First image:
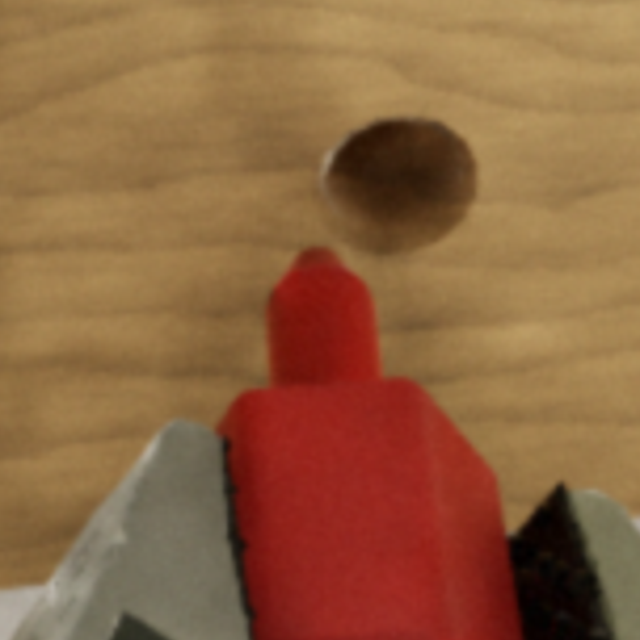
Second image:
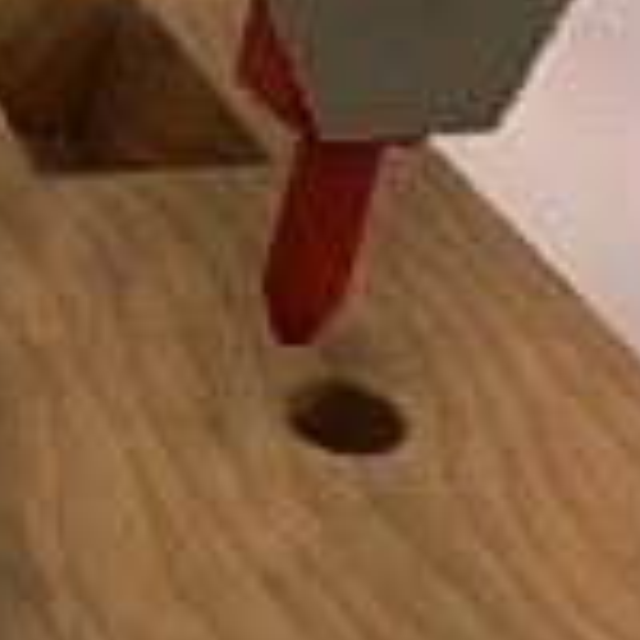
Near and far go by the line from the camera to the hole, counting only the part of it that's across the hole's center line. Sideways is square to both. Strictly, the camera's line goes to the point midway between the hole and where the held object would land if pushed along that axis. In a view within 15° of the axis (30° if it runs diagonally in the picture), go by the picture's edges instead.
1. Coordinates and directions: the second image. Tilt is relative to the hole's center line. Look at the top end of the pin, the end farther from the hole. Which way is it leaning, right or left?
Left
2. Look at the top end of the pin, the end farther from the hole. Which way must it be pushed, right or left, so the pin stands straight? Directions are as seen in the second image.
Right
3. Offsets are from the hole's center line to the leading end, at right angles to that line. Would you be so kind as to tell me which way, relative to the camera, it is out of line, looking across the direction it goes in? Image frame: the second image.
Away from the camera
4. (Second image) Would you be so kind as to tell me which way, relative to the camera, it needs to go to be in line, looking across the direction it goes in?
Toward the camera
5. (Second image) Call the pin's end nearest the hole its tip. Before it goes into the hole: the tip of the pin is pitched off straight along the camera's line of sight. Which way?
Toward the lens
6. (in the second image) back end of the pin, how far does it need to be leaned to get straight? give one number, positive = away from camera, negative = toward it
-4.4°
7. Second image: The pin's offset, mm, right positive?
-6 mm
